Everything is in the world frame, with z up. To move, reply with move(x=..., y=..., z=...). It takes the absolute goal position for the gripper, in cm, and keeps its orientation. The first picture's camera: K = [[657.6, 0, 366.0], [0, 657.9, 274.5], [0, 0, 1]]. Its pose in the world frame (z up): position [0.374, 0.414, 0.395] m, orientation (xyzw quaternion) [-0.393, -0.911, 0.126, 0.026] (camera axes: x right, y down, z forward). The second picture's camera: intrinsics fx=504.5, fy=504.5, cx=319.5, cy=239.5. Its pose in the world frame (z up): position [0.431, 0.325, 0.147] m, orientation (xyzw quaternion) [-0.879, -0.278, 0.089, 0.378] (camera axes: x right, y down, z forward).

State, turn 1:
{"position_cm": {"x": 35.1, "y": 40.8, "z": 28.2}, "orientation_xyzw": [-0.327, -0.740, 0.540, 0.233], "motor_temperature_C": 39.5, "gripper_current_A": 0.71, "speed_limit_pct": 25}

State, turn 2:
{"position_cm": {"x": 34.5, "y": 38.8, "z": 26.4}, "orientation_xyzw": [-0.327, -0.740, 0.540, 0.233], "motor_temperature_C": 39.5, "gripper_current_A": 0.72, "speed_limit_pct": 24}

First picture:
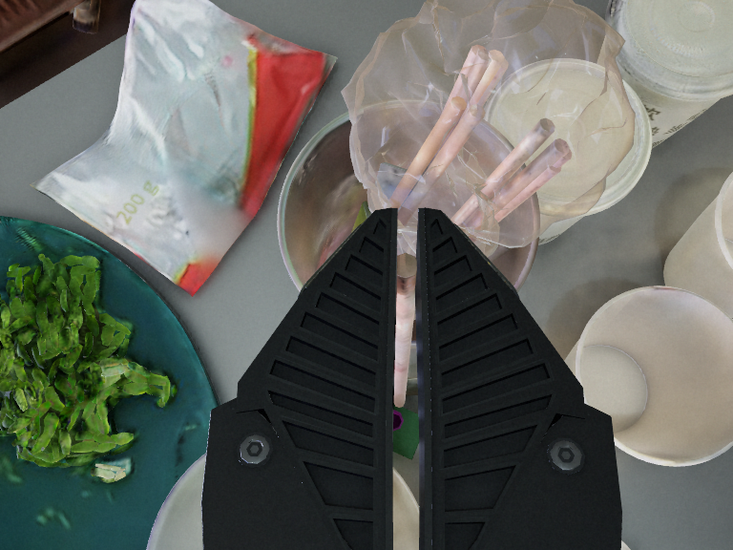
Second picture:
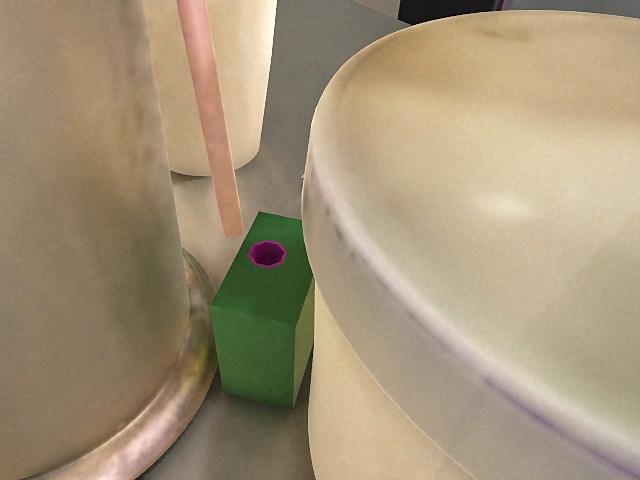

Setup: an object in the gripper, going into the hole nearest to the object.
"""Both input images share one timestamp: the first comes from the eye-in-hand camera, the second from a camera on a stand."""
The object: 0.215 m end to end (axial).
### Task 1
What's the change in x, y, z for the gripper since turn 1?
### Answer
{"x": -0.6, "y": -2.0, "z": -1.8}

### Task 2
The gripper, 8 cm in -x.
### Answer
move(x=26.5, y=38.8, z=26.4)
